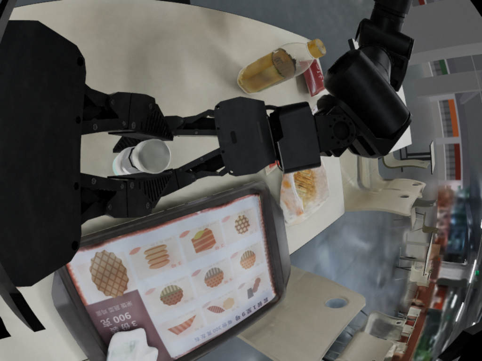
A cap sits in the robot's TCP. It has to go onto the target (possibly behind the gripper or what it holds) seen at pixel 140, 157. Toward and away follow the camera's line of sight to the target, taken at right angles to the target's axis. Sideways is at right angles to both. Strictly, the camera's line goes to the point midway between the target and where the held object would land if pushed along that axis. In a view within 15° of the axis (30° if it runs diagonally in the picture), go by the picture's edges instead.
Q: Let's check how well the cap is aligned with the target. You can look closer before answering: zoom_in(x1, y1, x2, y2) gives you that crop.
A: zoom_in(100, 100, 200, 200)
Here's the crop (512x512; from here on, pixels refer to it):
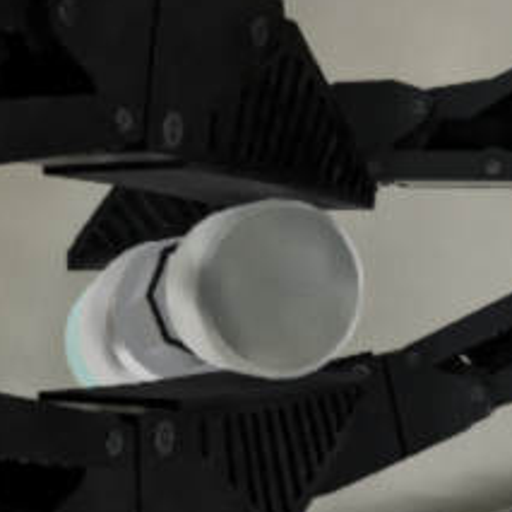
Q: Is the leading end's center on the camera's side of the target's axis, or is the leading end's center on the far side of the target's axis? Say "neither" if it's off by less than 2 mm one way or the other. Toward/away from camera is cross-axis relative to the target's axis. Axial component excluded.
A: Far side
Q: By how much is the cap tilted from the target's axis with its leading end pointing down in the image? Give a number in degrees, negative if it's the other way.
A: -7
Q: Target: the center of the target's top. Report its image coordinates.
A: (208,295)
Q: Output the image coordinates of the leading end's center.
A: (243,289)
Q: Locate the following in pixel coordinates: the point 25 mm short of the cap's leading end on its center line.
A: (283,288)
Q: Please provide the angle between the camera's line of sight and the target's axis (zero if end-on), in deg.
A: 15°
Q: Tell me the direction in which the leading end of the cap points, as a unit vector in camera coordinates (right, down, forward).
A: [-0.64, -0.09, 0.77]
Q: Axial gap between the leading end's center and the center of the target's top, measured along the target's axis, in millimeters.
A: Can't tell exactly from nearly end-on: roughly 0 to 22 mm. A look from the side would settle it.
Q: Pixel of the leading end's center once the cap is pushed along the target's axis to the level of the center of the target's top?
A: (233,293)
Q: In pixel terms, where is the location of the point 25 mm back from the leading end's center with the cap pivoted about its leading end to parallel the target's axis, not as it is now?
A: (280,270)
